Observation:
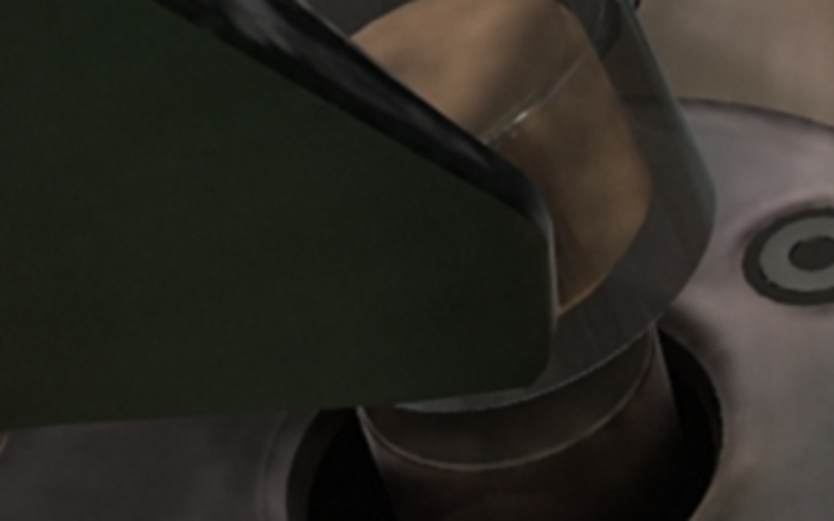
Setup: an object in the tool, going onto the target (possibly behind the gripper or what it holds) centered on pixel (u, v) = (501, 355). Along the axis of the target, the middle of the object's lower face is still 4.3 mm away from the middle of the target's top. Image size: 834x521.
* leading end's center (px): (522, 265)
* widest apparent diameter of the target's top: 309 px
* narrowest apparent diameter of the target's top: 203 px
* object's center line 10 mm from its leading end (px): (455, 140)
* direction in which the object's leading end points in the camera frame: [0.41, 0.71, 0.57]
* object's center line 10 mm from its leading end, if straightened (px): (483, 133)
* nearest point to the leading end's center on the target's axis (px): (485, 302)
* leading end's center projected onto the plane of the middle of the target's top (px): (538, 317)

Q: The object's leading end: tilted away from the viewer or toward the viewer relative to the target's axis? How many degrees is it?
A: toward, 3°

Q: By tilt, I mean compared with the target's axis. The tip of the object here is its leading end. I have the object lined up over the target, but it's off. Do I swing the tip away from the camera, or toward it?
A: Away from the camera.

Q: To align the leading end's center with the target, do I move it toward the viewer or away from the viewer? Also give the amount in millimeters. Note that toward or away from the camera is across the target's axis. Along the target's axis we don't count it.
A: toward, 2.3 mm

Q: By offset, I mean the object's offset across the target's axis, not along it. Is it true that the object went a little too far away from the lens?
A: Yes

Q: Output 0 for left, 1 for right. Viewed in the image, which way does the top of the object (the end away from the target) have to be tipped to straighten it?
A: 1

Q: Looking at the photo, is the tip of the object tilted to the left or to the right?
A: To the right.
